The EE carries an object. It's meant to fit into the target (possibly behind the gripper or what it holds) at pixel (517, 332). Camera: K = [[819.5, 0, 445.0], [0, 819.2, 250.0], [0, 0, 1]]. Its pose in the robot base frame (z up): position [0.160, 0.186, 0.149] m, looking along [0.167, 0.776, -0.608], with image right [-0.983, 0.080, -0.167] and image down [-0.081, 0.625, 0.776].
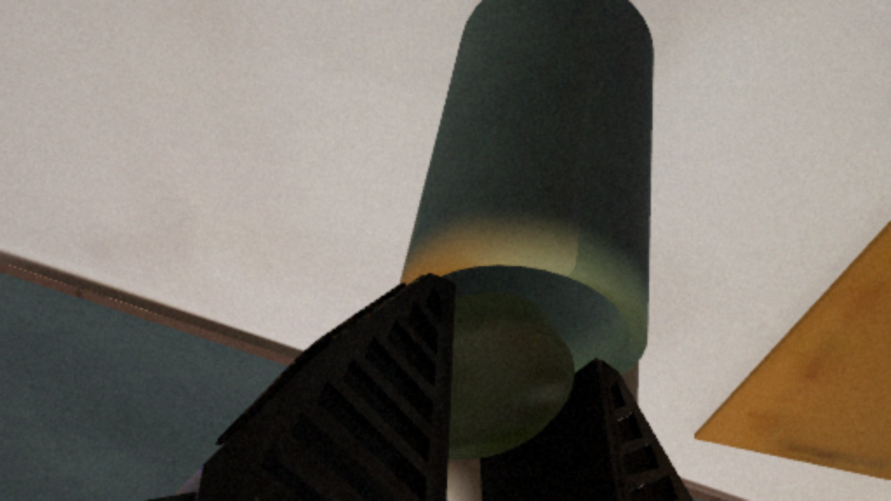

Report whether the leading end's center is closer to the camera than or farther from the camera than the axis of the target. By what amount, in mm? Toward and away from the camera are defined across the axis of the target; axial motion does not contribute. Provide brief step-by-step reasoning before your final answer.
Leading end at (473, 362), target at (517, 332)
Gap along the axis ≈ 7.2 mm
Pushed straight in, it lands at (480, 321)
Its miss has a component of 5.3 px closer to the camera
Scale that way ≈ 3.64 px/mm
Offset = 5.3 / 3.64 = 1.5 mm
=> 1.5 mm closer
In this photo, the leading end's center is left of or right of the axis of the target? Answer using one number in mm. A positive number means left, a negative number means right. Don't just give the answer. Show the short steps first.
Leading end at (473, 362), target at (517, 332)
Gap along the axis ≈ 7.2 mm
Pushed straight in, it lands at (480, 321)
Its miss has a component of 38.4 px left
Scale that way ≈ 6.72 px/mm
Offset = 38.4 / 6.72 = 5.7 mm
=> 5.7
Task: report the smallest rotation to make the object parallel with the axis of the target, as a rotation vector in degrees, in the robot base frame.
[-15, 25, 0]
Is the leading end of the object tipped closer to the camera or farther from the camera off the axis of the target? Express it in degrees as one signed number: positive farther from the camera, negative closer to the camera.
18
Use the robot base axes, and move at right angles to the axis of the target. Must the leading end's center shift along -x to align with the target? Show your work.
Move right ≈ 5.7 mm, along [-0.99, 0.11, 0.00]
Move farther from the camera ≈ 1.5 mm, along [0.11, 0.99, 0.00]
x: 5.7 × -0.99 + 1.5 × 0.11 = -5.5 mm
=> yes
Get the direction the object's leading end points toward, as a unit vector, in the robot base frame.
[0.41, 0.25, -0.88]
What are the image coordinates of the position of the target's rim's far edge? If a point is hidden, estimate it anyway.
(507, 386)
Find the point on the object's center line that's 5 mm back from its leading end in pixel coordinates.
(483, 387)
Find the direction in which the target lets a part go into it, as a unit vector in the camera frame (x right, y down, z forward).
[0.17, -0.78, 0.61]
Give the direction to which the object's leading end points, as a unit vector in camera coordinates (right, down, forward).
[-0.24, -0.56, 0.79]
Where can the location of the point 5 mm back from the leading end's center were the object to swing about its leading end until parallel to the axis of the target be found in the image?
(468, 393)
